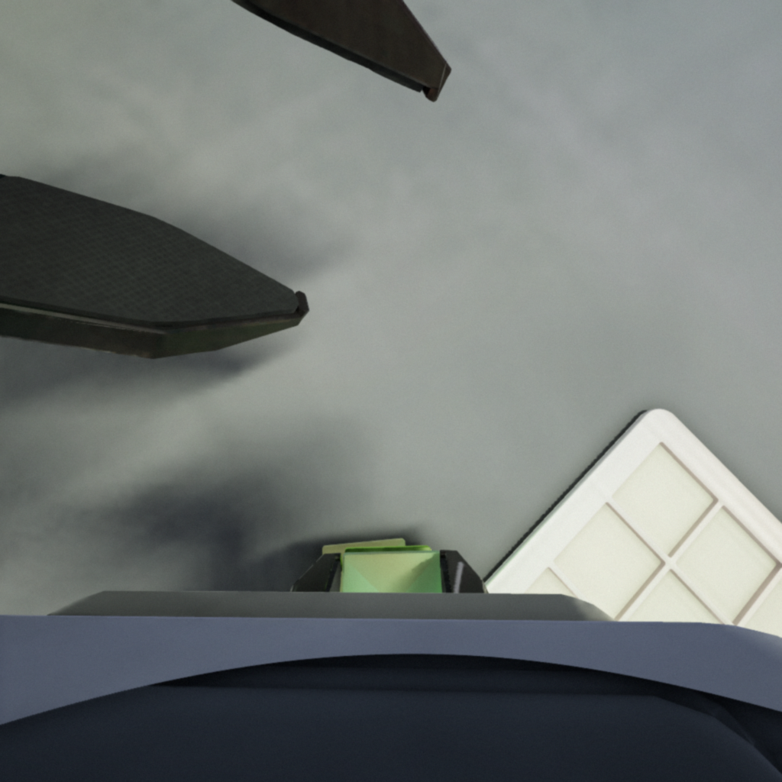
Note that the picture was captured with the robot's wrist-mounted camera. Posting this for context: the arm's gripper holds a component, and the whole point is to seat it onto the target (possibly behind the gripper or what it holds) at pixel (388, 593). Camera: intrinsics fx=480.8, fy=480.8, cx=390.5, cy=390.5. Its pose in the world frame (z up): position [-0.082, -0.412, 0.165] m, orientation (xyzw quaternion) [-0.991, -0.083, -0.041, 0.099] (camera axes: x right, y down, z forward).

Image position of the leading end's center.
(391, 601)
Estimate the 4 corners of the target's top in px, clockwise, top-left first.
(344, 548), (431, 546), (433, 639), (343, 643)
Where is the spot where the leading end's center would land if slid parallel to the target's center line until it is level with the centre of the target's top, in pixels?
(386, 588)
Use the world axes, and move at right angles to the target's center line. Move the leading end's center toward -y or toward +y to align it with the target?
-y
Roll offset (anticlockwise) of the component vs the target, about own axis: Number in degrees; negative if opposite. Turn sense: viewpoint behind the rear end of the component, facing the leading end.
-1
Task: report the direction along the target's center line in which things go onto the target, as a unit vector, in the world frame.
[0.00, 0.00, -1.00]
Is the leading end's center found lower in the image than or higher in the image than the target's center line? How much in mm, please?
1.4 mm higher
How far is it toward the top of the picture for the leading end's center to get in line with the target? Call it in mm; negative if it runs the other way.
-1.4
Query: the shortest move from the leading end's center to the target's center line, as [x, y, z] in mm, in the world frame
[0.9, -1.2, 0.0]
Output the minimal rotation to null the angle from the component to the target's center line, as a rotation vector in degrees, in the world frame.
[-5, -3, 0]
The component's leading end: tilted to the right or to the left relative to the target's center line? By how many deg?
2° left
